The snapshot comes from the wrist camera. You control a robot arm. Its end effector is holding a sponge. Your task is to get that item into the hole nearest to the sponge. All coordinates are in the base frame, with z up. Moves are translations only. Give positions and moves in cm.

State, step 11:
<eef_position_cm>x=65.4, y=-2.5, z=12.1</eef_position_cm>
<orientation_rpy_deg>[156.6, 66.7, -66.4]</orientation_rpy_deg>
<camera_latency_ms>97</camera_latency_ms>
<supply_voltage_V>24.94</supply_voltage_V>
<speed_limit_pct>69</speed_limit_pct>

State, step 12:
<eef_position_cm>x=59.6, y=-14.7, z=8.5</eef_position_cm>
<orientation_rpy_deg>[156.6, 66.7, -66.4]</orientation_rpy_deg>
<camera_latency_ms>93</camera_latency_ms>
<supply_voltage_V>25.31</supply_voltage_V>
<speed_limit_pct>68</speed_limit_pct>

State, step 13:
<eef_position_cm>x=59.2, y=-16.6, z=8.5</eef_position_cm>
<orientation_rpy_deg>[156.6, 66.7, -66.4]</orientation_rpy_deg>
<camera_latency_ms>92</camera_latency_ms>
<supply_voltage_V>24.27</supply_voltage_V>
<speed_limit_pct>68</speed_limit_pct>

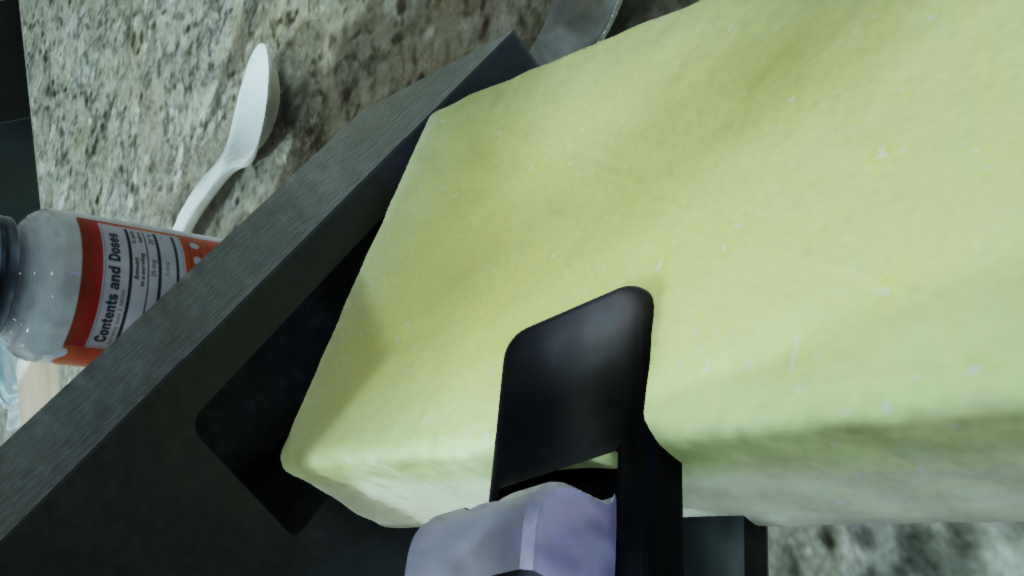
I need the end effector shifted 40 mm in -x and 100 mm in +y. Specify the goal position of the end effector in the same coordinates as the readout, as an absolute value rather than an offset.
x=55.2, y=-6.6, z=8.5
